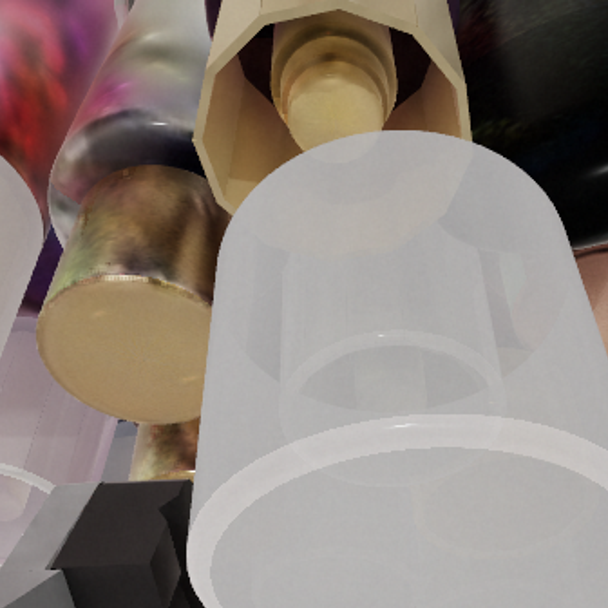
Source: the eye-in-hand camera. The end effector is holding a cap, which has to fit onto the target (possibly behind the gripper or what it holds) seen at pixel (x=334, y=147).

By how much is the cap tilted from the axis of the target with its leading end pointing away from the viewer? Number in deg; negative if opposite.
-1

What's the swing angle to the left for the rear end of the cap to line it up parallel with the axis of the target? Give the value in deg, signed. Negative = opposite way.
1

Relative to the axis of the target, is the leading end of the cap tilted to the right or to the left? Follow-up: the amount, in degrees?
Left, 1°

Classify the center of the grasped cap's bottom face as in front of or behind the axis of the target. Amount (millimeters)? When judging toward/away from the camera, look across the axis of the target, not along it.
Behind, 7.3 mm
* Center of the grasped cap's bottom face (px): [393, 293]
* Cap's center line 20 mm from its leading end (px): [403, 397]
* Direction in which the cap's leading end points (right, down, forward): [-0.04, -0.76, 0.65]
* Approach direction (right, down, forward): [-0.03, -0.75, 0.66]

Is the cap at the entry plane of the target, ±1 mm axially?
No
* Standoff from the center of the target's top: 26.8 mm
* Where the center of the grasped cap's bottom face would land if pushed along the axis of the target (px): [386, 187]
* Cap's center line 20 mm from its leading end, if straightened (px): [401, 396]
